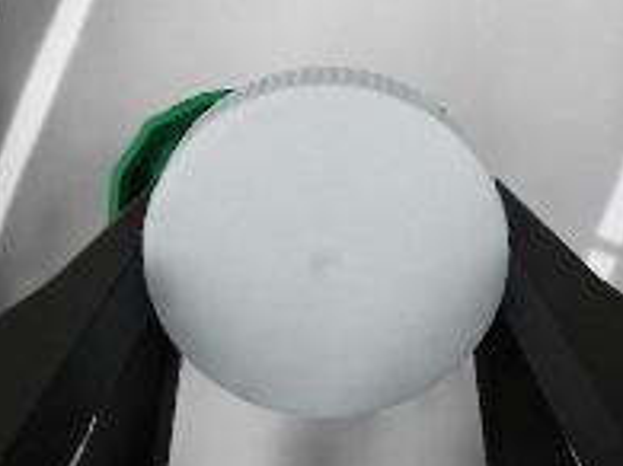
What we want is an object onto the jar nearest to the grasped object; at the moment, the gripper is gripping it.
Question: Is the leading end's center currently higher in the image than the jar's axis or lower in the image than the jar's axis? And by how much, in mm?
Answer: lower, 0.4 mm
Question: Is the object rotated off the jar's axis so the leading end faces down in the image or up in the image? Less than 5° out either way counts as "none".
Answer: up
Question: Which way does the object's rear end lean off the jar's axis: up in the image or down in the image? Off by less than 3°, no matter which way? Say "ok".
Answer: down
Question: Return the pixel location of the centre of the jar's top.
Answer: [228, 216]
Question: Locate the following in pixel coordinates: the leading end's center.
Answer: [326, 236]
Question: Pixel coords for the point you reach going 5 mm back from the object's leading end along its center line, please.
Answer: [326, 252]
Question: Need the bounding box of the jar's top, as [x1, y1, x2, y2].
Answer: [107, 92, 354, 337]
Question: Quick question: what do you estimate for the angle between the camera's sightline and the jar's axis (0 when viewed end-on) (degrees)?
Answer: 9°
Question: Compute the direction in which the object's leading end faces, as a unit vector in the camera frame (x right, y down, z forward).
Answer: [0.01, -0.12, 0.99]
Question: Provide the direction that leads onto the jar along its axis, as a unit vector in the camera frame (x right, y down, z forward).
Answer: [0.00, 0.12, 0.99]
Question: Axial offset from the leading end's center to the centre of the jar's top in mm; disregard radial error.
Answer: Can't tell exactly from nearly end-on: probably 11 to 24 mm. A look from the side would settle it.
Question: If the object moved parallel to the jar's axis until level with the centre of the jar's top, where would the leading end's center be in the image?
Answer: [326, 220]
